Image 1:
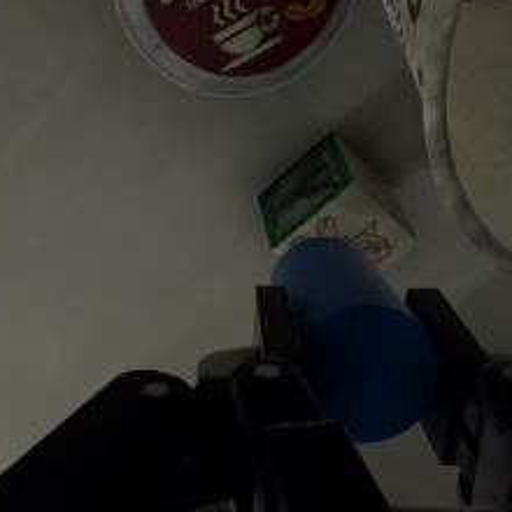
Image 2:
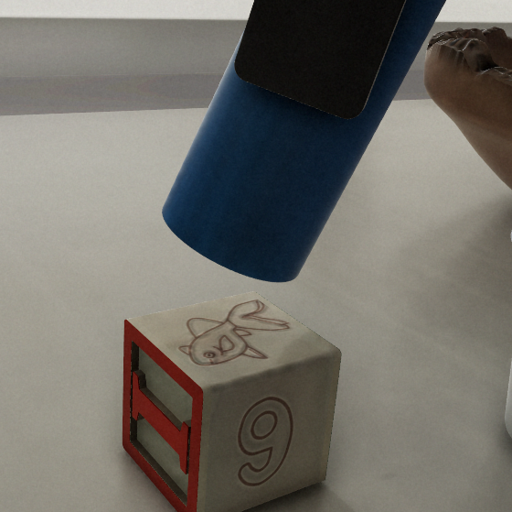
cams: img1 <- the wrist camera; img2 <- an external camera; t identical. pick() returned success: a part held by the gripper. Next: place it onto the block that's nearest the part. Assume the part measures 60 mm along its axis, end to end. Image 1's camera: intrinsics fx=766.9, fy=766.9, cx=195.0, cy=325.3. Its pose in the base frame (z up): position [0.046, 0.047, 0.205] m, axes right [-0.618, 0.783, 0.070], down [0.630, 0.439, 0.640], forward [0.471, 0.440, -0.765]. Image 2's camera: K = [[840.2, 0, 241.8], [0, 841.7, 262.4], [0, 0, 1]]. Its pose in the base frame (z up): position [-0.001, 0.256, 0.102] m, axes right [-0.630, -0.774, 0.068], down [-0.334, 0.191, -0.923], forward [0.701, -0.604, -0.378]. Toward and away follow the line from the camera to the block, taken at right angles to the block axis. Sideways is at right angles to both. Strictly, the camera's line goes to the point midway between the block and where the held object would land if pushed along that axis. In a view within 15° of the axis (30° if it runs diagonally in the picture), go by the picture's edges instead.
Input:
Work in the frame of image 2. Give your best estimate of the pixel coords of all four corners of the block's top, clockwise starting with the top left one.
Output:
(122, 316), (252, 289), (343, 350), (203, 389)

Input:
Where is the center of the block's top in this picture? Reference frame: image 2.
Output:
(230, 333)

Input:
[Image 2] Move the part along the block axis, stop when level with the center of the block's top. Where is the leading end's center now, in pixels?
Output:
(225, 310)

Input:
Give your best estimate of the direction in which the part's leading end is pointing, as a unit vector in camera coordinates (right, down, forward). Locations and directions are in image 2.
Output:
[-0.43, 0.84, 0.34]

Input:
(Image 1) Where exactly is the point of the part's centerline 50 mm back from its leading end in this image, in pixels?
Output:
(356, 357)

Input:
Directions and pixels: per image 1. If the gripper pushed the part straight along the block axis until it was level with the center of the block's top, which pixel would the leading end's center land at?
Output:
(312, 258)

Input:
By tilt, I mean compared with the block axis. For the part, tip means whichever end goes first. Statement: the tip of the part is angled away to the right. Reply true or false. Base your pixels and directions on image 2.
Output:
false

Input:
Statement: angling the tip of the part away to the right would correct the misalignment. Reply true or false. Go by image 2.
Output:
true

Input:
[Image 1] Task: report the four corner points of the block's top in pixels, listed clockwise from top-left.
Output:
(270, 251), (355, 179), (421, 243), (339, 306)

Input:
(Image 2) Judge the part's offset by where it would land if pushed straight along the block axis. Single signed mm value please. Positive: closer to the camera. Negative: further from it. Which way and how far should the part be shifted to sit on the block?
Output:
9.8

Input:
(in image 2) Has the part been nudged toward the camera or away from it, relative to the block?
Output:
Away from it

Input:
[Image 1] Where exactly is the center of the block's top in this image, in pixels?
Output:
(346, 247)

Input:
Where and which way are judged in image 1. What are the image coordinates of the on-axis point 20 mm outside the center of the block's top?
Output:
(363, 290)

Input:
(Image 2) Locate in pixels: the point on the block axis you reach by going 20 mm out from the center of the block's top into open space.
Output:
(237, 233)

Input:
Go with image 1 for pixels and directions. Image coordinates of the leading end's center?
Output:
(322, 289)

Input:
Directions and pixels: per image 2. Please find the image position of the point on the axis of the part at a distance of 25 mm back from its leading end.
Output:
(288, 126)

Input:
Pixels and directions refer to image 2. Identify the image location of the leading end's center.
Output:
(230, 241)

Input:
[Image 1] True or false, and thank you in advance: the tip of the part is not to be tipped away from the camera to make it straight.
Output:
True
